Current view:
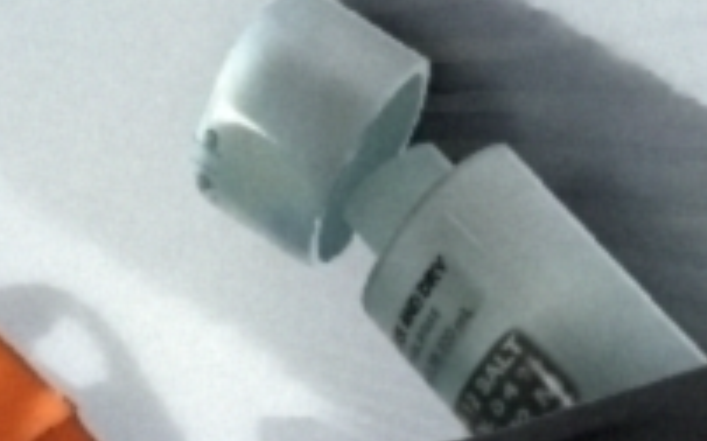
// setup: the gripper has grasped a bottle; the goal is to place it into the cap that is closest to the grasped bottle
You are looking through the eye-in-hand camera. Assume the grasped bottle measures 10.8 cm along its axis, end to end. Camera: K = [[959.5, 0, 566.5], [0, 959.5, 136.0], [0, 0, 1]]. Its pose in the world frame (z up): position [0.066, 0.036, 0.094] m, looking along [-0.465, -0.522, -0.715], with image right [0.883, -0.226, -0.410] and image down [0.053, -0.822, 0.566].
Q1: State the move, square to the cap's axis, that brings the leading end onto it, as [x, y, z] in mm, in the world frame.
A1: [-0.2, -0.2, 0.2]
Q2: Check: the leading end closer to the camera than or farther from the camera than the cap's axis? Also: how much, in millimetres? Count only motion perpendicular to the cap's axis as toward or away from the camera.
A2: Unclear from this view: somewhere between 2.0 mm closer and 10.0 mm farther. A closer look or another angle would help.
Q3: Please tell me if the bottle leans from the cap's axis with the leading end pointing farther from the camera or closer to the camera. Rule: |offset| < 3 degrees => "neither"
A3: Farther
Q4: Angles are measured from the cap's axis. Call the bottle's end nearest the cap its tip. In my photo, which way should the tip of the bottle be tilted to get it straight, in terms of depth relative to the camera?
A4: Toward the camera
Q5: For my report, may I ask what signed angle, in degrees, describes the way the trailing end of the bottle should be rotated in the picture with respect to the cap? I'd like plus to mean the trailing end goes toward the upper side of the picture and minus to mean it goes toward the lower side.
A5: +14°
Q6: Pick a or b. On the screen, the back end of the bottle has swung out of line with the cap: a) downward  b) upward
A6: a
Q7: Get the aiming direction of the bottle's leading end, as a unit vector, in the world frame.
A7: [-0.77, 0.55, -0.32]
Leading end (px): (391, 183)
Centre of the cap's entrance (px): (368, 172)
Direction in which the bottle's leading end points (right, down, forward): [-0.67, -0.68, 0.30]
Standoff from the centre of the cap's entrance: 4.1 mm
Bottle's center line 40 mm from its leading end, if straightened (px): (605, 320)
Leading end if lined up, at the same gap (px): (390, 185)
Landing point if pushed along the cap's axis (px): (369, 170)
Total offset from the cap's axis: 0.4 mm
